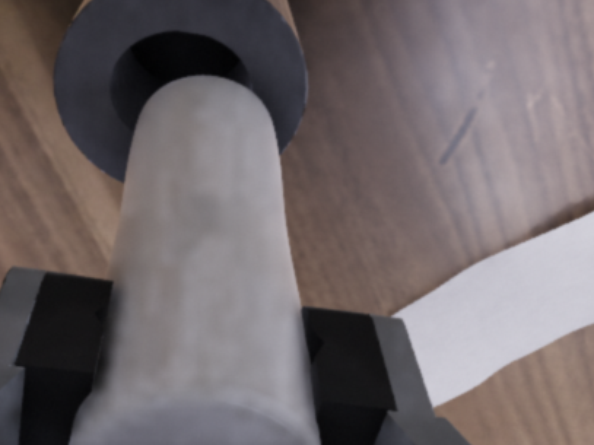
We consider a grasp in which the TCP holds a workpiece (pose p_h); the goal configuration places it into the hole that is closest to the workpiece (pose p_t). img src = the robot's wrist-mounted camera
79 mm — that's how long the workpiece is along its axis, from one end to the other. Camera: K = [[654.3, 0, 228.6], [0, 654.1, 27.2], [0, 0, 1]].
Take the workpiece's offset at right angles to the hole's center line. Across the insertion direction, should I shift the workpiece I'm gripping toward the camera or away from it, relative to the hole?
I should shift it toward the camera.

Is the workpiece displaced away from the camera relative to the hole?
Yes

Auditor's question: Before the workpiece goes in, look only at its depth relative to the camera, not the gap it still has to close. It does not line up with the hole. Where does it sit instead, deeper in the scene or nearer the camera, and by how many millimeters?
Deeper in the scene, 8 mm

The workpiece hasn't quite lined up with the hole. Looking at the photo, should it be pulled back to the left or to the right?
It should be pulled back to the left.
